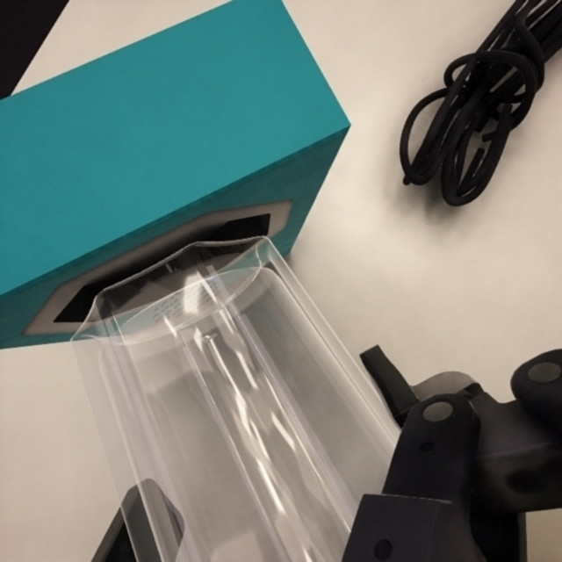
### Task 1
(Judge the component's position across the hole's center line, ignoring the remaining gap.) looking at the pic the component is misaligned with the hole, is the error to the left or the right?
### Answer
to the left
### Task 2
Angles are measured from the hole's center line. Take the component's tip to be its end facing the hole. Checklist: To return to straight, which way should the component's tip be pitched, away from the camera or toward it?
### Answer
The tip should be pitched 11° toward the camera.
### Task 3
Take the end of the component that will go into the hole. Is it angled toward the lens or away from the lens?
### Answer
Away from the lens
